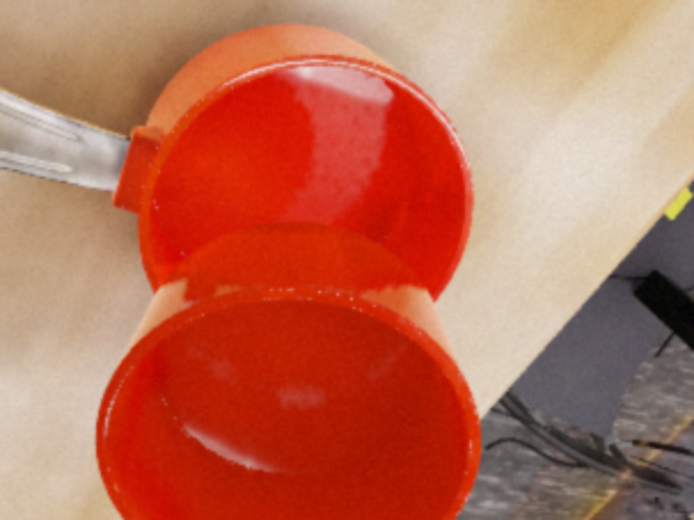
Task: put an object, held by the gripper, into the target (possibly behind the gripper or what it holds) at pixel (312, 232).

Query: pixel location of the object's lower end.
(293, 360)
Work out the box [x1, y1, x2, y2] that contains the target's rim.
[148, 67, 463, 363]
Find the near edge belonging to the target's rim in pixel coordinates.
(256, 77)
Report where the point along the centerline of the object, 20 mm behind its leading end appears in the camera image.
(291, 417)
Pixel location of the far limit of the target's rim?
(355, 352)
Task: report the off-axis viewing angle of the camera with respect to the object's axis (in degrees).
30
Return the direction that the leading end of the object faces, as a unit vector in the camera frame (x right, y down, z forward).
[-0.01, -0.49, 0.87]
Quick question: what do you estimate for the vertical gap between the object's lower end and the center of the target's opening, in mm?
23.5
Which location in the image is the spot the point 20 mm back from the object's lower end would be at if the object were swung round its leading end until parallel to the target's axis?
(314, 424)
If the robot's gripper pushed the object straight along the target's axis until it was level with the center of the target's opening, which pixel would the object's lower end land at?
(274, 300)
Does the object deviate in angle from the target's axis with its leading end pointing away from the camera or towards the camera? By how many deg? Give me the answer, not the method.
8 degrees away
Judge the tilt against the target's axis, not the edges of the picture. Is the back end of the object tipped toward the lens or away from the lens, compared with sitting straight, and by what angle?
Toward the lens, 8°
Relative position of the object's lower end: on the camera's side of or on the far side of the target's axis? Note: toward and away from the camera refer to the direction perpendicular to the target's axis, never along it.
Far side
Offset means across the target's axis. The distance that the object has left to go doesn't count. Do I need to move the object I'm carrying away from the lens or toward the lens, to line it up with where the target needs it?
I need to move it toward the lens.
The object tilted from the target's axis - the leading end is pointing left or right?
Right
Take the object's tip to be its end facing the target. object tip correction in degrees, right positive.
-9
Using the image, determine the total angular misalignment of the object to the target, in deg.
13
